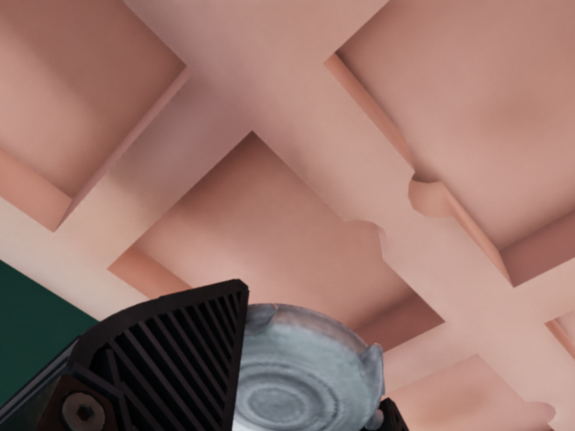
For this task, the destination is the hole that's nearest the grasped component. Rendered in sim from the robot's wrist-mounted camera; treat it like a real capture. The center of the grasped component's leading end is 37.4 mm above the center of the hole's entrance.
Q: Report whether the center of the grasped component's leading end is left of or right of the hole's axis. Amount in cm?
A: Right, 0.21 cm
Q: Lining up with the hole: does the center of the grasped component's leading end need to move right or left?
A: Left
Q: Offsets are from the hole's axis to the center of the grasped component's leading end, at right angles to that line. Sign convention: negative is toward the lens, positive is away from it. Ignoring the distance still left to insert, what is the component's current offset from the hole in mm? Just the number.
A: -13.1
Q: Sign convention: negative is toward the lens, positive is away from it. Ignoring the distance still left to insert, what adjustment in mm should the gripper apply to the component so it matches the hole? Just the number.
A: 13.1
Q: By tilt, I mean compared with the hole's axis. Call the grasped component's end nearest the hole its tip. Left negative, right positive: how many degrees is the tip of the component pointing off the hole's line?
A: 6°
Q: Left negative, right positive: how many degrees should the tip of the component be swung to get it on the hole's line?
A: -6°
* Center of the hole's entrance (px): [278, 293]
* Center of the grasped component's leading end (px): [283, 367]
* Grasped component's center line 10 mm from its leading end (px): [276, 404]
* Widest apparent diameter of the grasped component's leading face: 190 px
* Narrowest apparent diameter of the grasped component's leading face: 120 px
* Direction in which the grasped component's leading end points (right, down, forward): [0.16, -0.68, 0.72]
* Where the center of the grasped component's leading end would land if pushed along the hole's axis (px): [287, 259]
